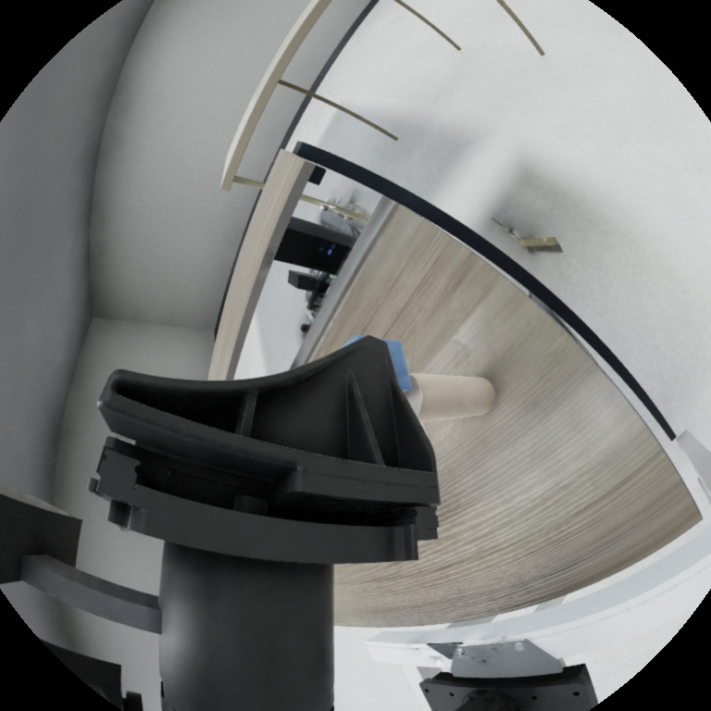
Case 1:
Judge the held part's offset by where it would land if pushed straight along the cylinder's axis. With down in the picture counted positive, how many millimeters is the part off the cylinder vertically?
-13.5 mm
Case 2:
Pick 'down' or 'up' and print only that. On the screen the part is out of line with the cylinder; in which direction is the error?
up
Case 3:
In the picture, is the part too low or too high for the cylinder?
It's too high in the picture.
